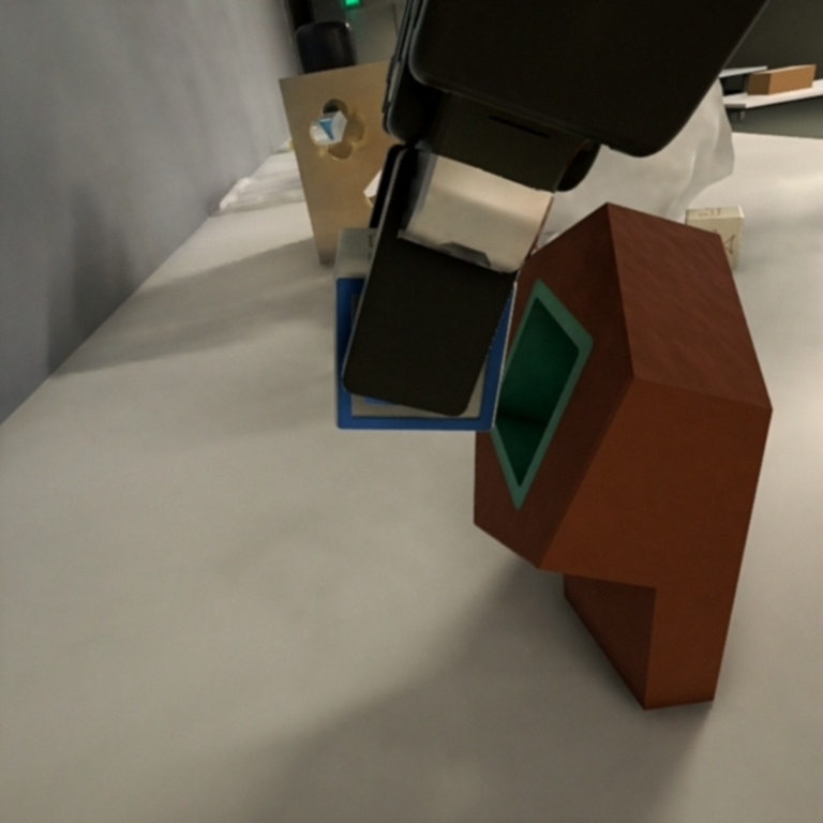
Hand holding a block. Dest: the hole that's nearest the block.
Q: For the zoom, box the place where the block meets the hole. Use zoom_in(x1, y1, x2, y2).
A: zoom_in(240, 30, 700, 490)
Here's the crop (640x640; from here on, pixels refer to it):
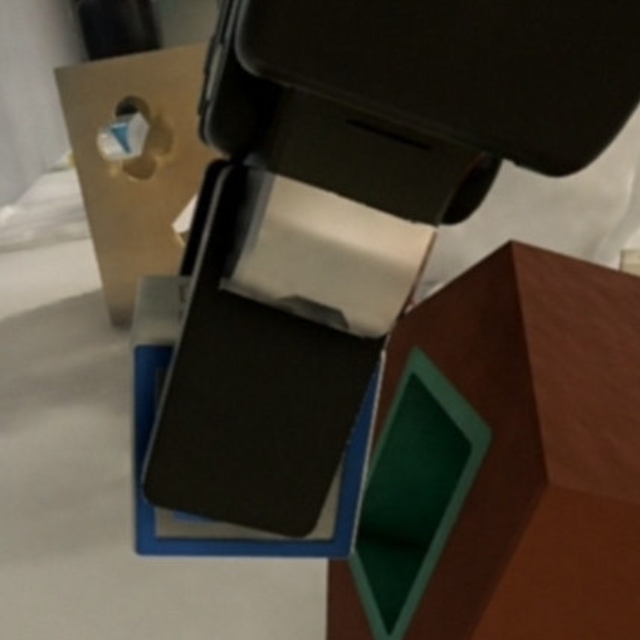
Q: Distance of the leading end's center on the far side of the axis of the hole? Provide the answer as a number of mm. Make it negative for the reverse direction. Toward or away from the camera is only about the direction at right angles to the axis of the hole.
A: -3
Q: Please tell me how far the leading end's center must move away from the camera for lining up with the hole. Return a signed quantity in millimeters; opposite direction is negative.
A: 3
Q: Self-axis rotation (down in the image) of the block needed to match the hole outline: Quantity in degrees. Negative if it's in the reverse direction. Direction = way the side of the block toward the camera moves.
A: -3
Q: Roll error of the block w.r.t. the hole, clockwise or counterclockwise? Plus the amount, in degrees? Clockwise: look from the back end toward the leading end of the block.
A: 3° clockwise
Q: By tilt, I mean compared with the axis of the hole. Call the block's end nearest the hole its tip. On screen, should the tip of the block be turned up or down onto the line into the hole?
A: down
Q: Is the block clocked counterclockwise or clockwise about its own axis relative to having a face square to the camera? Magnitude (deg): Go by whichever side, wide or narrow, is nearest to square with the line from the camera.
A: 23° clockwise
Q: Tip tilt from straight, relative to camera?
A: 3° toward the camera.
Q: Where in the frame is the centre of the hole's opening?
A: [401, 497]
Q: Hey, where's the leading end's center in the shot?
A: [347, 415]
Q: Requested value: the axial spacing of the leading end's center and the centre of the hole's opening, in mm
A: 12
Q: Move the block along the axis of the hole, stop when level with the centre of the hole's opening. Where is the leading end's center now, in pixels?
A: [424, 433]
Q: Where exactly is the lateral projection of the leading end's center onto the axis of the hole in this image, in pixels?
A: [326, 480]
